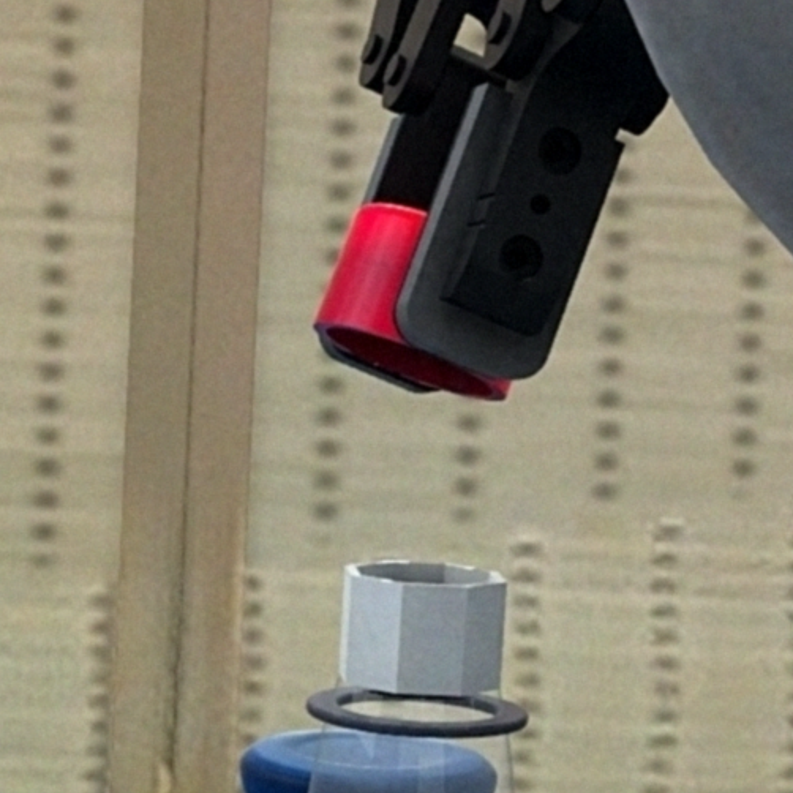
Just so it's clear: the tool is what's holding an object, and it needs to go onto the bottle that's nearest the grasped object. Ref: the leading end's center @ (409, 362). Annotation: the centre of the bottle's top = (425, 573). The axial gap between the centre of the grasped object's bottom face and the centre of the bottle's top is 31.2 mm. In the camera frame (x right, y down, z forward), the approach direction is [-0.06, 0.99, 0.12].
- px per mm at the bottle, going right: 6.8
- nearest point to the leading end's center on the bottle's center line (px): (438, 361)
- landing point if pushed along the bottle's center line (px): (396, 575)
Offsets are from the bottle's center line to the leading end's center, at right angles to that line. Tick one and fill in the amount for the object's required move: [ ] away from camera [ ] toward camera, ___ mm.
Away from camera, 3.7 mm
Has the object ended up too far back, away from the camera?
No
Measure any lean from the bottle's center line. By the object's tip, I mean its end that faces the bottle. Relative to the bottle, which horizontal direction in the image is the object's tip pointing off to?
Left
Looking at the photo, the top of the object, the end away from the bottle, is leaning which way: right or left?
right
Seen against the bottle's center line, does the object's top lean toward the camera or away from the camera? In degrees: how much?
away, 15°
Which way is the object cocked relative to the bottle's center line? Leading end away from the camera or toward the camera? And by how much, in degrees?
toward, 15°
